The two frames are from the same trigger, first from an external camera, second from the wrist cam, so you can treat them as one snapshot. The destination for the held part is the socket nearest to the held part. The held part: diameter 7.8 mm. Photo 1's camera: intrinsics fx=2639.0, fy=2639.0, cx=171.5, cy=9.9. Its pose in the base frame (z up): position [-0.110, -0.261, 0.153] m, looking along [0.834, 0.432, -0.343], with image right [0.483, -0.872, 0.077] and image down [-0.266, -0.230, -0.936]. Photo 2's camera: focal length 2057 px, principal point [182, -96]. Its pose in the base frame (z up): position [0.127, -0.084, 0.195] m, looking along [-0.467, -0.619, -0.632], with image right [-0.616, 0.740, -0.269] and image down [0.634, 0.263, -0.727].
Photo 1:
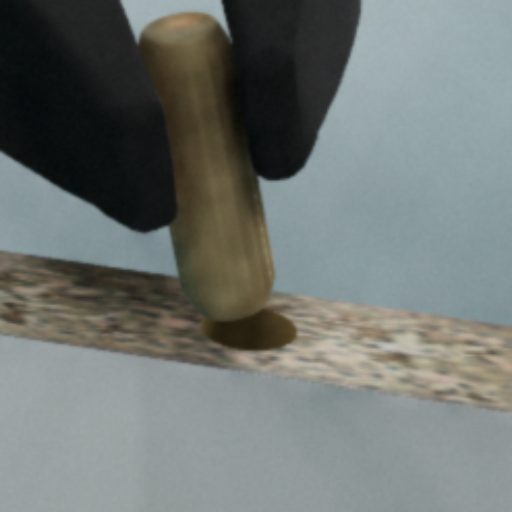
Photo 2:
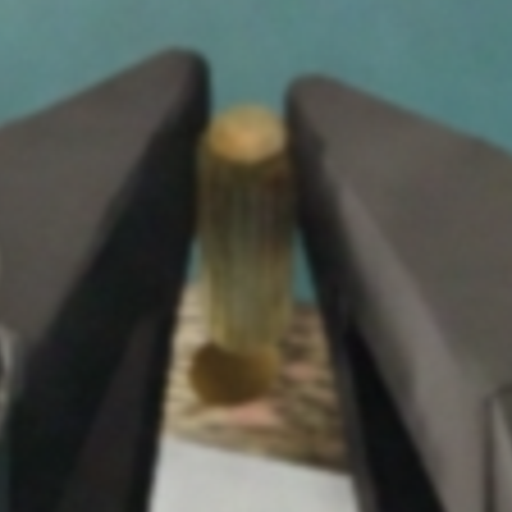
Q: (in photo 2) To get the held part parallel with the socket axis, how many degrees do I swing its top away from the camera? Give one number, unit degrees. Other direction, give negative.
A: +6

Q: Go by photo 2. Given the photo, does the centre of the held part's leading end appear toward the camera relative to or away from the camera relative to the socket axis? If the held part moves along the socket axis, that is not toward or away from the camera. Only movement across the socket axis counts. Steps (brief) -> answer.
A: Photo 2: bottom at [245, 326], socket at [233, 368]
Photo 1: bottom at [233, 303], socket at [248, 329]
Let g be the gap along the axis, d the offset away from photo 2's camera, and s the offset to the right in photo 2
s ≈ 2.3 mm
In photo 2 it looks 2.8 mm out along the axis: 0.62 g + 0.78 d - 0.01 s = 2.8
In photo 1 it looks 1.9 mm out along the axis: 0.89 g - 0.38 d - 0.24 s = 1.9
Solving: g = 3.2 mm, d = 1.1 mm
Answer: away

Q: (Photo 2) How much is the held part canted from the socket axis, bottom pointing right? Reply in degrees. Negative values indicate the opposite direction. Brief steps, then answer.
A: Bottom at [245, 326]
20 mm back along its center line: [247, 171]
If it were straight, that would be at [181, 174]
The difference has a component of 61.2 px right
At about 12.78 px/mm, that's 61.2 / 12.78 = 4.8 mm
Its top leans asin(4.8 / 20) = 14° that way, so its bottom points left
Answer: -14

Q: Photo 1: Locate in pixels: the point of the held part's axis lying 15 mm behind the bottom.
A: [200, 138]

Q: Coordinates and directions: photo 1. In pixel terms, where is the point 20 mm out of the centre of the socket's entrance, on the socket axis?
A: [270, 105]

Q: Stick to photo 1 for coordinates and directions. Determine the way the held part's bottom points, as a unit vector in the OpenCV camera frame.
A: [0.18, 0.91, 0.37]

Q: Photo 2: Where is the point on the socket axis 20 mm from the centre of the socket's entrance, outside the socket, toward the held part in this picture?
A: [169, 220]

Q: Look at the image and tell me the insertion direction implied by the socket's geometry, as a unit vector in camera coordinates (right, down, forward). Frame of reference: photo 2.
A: [0.27, 0.73, 0.63]

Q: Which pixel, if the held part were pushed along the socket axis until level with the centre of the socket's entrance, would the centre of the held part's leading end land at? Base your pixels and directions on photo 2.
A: [254, 349]

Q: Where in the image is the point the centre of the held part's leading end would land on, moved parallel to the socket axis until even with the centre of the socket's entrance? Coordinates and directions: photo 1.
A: [230, 339]

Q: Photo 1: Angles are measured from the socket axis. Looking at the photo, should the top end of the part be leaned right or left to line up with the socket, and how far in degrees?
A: Right, 15°
